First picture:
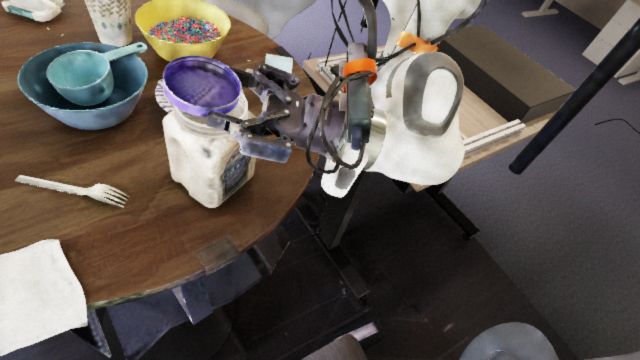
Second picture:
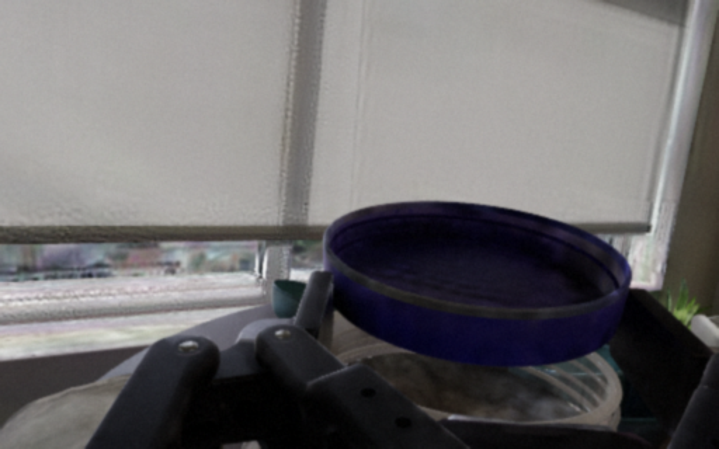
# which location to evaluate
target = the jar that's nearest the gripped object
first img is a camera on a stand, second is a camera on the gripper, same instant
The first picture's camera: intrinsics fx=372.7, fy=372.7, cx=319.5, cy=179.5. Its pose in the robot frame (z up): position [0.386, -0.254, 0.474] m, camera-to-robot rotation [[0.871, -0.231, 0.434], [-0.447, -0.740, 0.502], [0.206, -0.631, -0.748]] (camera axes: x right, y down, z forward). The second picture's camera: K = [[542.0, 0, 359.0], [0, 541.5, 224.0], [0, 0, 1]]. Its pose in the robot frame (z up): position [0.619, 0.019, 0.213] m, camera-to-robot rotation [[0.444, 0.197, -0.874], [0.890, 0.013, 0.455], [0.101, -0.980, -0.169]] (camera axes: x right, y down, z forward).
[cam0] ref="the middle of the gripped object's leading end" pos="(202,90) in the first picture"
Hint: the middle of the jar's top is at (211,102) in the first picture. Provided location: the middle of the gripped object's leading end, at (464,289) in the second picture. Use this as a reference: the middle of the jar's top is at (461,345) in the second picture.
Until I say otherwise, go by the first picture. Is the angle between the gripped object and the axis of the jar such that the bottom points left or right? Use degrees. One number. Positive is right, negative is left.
-8

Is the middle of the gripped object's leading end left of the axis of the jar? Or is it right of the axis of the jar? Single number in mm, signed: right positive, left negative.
-11

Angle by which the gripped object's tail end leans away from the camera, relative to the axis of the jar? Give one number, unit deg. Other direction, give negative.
-5

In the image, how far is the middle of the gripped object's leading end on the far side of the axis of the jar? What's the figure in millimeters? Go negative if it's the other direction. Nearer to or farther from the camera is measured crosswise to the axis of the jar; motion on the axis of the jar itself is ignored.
4

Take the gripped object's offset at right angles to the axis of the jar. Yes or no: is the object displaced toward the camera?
No
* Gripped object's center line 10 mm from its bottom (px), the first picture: (203,84)
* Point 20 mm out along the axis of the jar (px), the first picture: (211,89)
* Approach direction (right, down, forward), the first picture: [-0.21, 0.63, 0.75]
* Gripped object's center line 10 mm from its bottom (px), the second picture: (468,260)
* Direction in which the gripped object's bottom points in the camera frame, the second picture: [-0.05, 0.95, 0.31]
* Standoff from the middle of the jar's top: 14 mm
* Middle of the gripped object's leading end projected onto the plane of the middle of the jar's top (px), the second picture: (458,331)
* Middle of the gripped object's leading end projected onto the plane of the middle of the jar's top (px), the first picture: (202,99)
